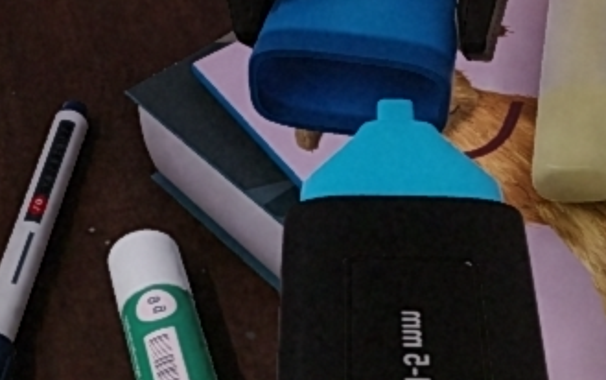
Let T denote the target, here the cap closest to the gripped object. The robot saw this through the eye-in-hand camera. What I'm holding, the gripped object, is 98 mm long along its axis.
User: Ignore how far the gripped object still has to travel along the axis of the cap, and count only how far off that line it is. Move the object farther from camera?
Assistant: Yes
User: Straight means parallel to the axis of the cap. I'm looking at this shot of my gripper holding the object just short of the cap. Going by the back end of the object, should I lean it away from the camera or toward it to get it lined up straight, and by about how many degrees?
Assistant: Away from the camera, 5.0°
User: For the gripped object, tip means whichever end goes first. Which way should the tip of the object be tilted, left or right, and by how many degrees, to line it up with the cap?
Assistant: Right, 9.4 degrees
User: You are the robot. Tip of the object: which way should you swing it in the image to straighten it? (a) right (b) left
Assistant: a
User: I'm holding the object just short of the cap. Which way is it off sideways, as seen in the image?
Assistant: Right.
